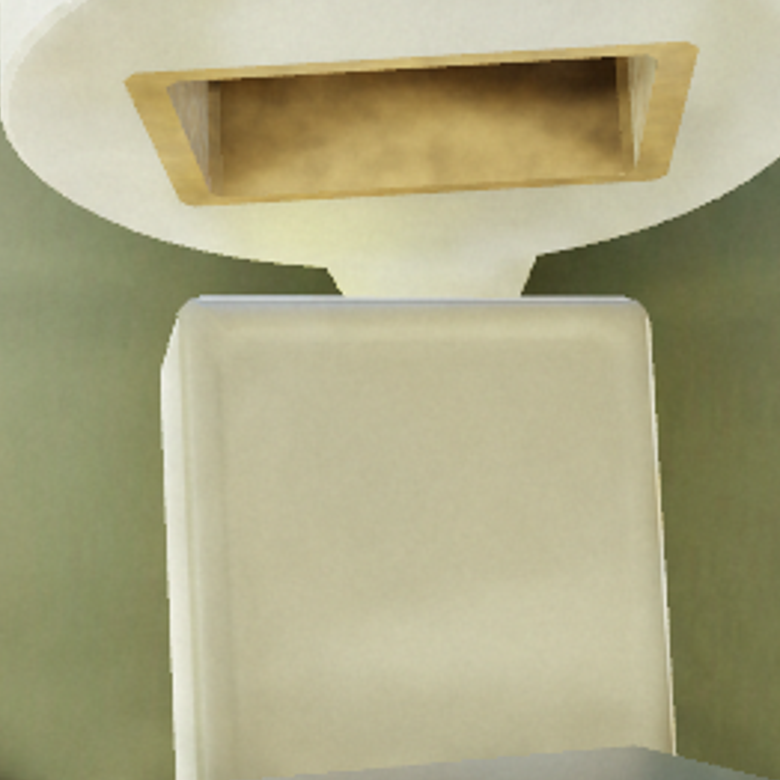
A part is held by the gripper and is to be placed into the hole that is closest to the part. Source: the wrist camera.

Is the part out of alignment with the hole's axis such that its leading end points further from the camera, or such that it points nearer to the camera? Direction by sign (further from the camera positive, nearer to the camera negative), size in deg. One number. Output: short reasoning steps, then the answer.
If it were straight, the part would be seen about 72° from end-on
It's seen about 78° from end-on
Its rear end leans 78 - 72 = 6° further from the camera, so its leading end points nearer to the camera
Answer: -6

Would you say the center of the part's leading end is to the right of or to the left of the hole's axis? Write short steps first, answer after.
Leading end at (394, 325), hole at (417, 131)
Gap along the axis ≈ 19.8 mm
Pushed straight in, it lands at (385, 143)
Its miss has a component of 32.7 px to the left
Scale that way ≈ 9.65 px/mm
Offset = 32.7 / 9.65 = 3.4 mm
Answer: Left

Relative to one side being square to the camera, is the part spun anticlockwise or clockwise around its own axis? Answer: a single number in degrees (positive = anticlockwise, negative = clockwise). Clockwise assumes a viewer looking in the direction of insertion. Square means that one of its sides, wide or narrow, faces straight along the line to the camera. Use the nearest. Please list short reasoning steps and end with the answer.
Across its leading end, its midline runs from (169, 326) to (605, 325)
Square to the camera, that would run from (171, 336) to (615, 315)
So it's rolled about 12° clockwise
Answer: -12

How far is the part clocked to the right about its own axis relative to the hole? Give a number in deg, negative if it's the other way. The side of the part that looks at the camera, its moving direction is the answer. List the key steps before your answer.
Across its leading end, its midline runs from (169, 326) to (605, 325)
Matched to the hole, that would run from (172, 337) to (616, 313)
So it's rolled about 14° to the right
Answer: 14

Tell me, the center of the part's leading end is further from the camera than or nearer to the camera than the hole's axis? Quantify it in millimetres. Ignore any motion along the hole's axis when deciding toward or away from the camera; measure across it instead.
Further, 2.7 mm

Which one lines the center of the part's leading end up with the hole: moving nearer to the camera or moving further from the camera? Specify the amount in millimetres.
Nearer, 2.7 mm
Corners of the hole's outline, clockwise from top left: (163, 82), (659, 53), (634, 173), (212, 198)
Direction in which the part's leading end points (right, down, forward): [-0.05, -1.00, 0.07]
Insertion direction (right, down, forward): [-0.05, -0.98, 0.17]
